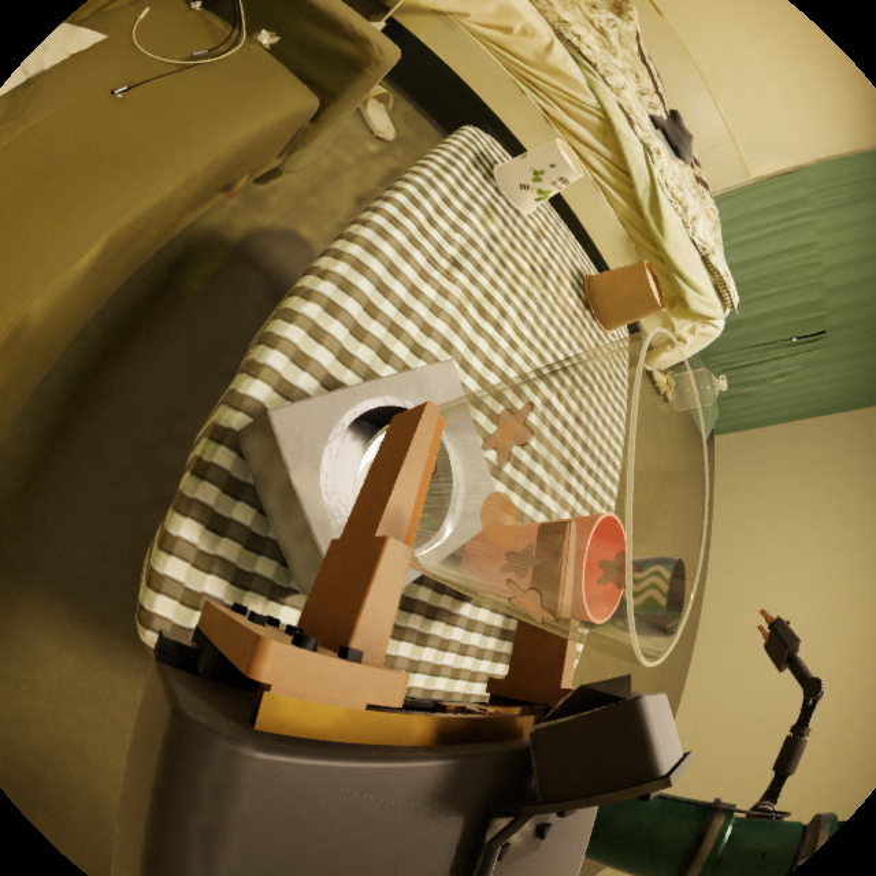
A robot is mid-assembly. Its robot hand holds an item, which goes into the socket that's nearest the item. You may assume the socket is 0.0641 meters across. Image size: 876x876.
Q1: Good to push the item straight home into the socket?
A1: No. Swing the item's rear end 4° toward the top of the picture, pivoting on its leading end. Shift the item 4.2 mm toward the top of the picture and 5.6 mm to the far side. Then push it straight in.
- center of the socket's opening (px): [398, 479]
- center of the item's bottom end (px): [412, 489]
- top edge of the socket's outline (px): [394, 405]
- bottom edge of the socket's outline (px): [403, 554]
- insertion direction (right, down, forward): [-0.66, 0.13, 0.74]
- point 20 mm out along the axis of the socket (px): [428, 477]
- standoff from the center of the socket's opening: 17.0 mm
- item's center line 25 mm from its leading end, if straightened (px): [458, 487]
